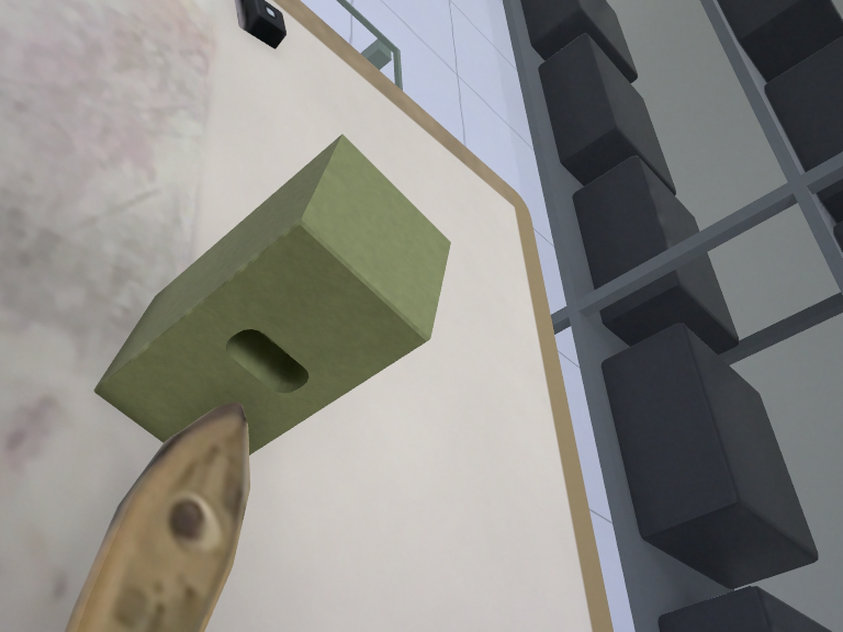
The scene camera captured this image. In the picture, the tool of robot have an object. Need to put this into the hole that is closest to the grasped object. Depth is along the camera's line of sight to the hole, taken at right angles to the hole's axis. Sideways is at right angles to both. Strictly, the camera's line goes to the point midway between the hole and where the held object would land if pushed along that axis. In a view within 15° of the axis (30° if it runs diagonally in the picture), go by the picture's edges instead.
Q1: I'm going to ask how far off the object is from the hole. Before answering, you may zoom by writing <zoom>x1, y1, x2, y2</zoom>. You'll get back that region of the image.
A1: <zoom>0, 202, 430, 632</zoom>
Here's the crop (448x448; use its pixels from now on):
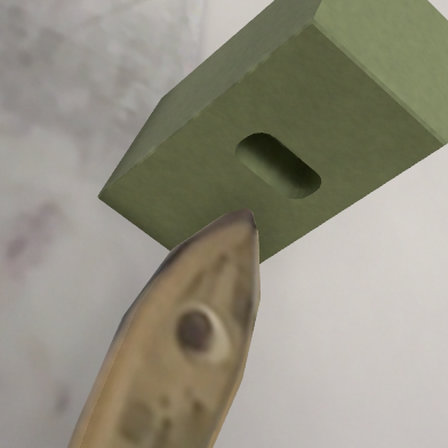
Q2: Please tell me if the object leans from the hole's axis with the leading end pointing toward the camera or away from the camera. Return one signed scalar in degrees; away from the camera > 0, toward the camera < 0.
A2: +3.1
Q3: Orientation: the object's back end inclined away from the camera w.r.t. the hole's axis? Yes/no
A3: No
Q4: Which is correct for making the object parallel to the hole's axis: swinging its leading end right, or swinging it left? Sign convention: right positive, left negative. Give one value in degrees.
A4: +1.1
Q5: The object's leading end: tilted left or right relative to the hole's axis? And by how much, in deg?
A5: Left, 1.1 degrees
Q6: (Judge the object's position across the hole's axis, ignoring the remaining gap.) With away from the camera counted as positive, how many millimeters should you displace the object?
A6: -5.0 mm
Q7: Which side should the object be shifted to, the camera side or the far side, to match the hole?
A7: The camera side, 5.0 mm.
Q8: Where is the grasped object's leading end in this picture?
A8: (243, 214)
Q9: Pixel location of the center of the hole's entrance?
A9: (278, 167)
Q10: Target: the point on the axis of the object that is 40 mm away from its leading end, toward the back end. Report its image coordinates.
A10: (175, 376)
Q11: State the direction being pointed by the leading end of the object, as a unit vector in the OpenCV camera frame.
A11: [0.10, -0.58, 0.81]
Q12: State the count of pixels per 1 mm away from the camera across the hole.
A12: 3.5
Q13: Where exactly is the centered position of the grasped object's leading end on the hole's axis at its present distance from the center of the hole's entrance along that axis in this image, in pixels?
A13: (262, 203)
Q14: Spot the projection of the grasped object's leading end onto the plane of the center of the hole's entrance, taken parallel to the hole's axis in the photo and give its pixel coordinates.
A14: (259, 177)
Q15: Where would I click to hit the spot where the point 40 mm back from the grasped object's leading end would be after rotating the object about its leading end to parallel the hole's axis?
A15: (167, 382)
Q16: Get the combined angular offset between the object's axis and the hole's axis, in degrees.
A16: 3.3 degrees
